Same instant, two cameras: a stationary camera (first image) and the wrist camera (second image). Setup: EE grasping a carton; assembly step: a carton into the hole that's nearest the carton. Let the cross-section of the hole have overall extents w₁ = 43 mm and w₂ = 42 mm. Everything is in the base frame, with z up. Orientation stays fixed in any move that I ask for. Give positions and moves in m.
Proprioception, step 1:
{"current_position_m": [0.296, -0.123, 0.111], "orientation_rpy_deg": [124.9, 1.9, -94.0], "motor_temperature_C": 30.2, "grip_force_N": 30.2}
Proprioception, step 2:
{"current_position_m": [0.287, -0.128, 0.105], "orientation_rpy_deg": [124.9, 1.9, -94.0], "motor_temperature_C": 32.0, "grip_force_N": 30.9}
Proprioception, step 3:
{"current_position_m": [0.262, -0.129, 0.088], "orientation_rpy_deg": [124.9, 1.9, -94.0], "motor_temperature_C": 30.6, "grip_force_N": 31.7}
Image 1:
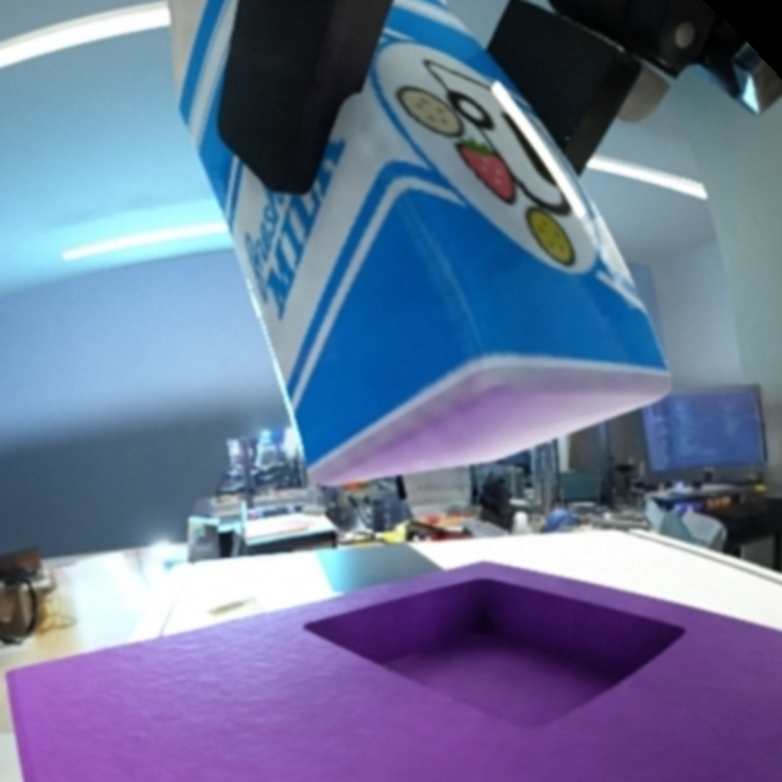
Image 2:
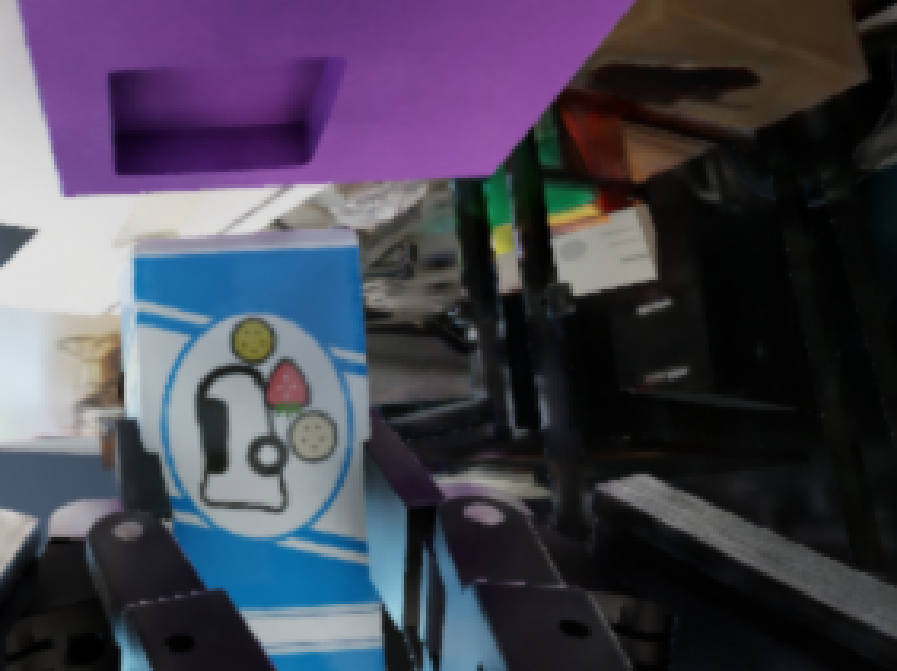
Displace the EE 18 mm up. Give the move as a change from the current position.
[0.000, 0.000, 0.018]
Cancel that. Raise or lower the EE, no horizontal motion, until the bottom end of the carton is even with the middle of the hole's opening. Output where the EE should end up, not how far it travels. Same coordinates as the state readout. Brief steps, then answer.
Now at [0.262, -0.129, 0.088]
Move by [0.000, 0.000, -0.025]
x: 0.262 + 0.000 = 0.262
y: -0.129 + 0.000 = -0.129
z: 0.088 - 0.025 = 0.063
So: [0.262, -0.129, 0.063]
